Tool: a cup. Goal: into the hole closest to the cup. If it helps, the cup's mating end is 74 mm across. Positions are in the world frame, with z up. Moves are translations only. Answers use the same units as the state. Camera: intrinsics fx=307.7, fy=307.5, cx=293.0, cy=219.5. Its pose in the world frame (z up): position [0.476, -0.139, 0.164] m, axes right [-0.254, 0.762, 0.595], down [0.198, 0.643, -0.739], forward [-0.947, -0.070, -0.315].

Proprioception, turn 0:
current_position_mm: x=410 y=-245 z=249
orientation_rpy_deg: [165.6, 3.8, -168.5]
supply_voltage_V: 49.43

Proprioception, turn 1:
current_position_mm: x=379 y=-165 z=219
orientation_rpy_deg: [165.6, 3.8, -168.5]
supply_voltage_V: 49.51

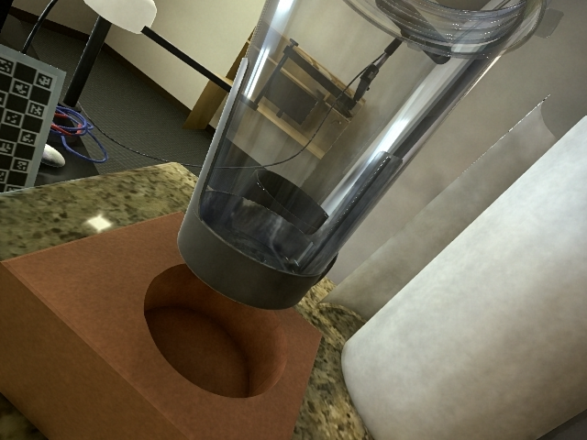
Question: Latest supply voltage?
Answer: 49.51 V

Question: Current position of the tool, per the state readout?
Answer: x=379 y=-165 z=219

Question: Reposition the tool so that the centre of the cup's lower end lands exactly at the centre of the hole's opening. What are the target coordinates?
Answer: x=386 y=-154 z=192
